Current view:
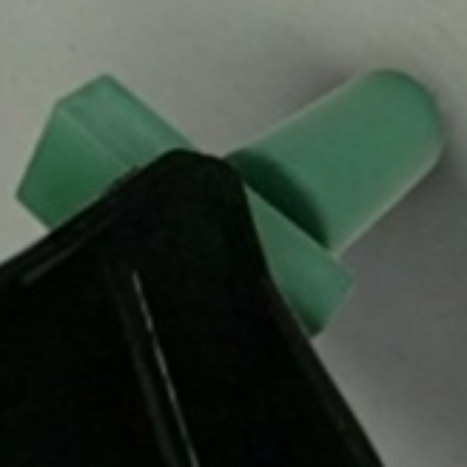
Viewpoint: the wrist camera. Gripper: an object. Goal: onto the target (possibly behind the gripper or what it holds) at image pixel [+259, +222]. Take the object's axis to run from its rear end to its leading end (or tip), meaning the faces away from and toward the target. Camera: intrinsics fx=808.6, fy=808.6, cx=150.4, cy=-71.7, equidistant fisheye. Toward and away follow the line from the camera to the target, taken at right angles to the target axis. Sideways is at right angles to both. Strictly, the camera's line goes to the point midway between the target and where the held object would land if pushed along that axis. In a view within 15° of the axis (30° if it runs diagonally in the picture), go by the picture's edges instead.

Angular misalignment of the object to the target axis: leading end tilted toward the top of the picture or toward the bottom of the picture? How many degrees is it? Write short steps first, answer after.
Leading end at x=198, y=217
10 mm back along its center line: x=169, y=244
If it were straight, that would be at x=165, y=237
The difference has a component of 7.8 px toward the bottom of the picture
At about 5.38 px/mm, that's 7.8 / 5.38 = 1.4 mm
Its rear end leans asin(1.4 / 10) = 8° that way, so its leading end points toward the top of the picture
Answer: up, 8 degrees
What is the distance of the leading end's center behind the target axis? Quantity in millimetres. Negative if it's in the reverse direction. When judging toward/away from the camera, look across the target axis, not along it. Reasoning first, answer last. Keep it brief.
Leading end at x=198, y=217, target at x=259, y=222
Gap along the axis ≈ 9.5 mm
Pushed straight on, it lands at x=227, y=199
Its miss has a component of 12.4 px away from the viewer
Scale that way ≈ 3.68 px/mm
Offset = 12.4 / 3.68 = 3.4 mm
Answer: +3.4
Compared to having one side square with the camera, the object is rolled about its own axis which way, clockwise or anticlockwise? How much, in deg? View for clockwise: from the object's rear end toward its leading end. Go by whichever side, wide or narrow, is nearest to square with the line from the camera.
anticlockwise, 8 degrees
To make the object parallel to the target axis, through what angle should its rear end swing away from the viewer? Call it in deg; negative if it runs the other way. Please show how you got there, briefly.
Leading end at x=198, y=217
10 mm back along its center line: x=169, y=244
If it were straight, that would be at x=165, y=237
The difference has a component of 0.0 px away from the viewer
At about 3.59 px/mm, that's 0.0 / 3.59 = 0.0 mm
Its rear end leans asin(0.0 / 10) = 0° that way
Answer: 0
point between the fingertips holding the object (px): x=115, y=207
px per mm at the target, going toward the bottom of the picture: 5.0
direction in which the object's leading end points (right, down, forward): [0.57, -0.24, 0.79]
